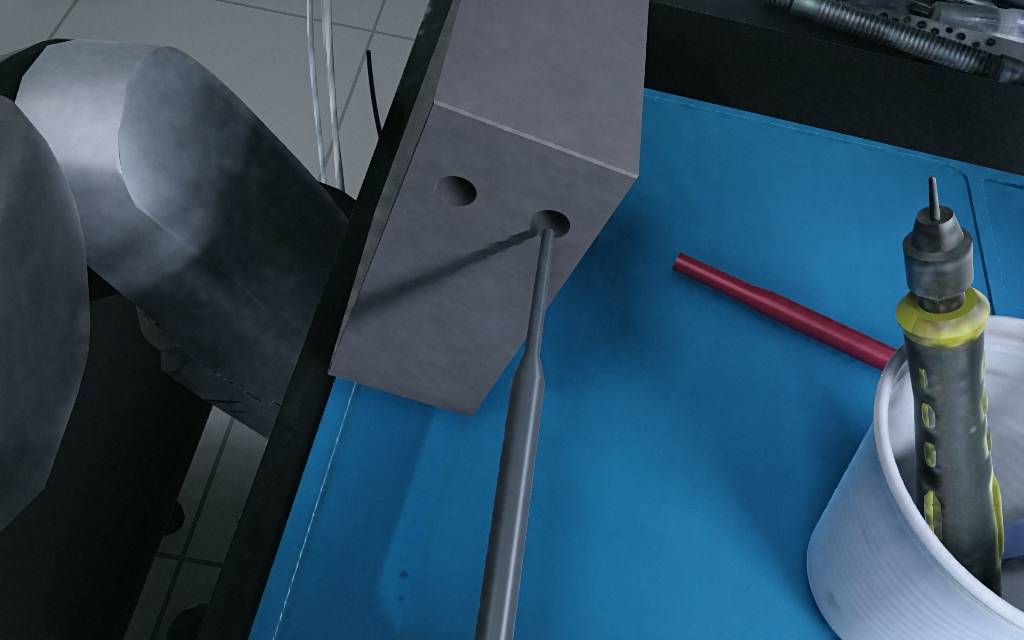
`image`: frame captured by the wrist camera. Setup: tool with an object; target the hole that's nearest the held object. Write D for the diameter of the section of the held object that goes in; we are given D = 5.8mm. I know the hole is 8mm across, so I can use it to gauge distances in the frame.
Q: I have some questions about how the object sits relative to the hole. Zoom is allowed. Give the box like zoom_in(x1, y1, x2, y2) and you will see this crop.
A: zoom_in(470, 190, 650, 370)
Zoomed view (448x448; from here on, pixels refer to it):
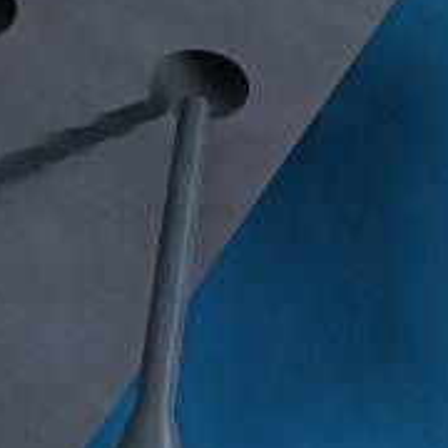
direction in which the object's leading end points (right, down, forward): [0.13, -0.83, 0.54]

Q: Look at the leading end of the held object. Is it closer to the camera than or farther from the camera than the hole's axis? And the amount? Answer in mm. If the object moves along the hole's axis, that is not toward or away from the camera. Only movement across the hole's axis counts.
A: 0 mm
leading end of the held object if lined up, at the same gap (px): (196, 103)
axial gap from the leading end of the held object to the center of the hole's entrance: 2 mm
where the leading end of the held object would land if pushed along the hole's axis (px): (197, 87)

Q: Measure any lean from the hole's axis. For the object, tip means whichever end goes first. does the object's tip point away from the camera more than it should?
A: no

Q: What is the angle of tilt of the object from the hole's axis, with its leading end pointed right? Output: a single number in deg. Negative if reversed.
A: 0
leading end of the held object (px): (194, 105)
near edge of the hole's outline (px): (203, 50)
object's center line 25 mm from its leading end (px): (158, 378)
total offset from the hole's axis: 0 mm
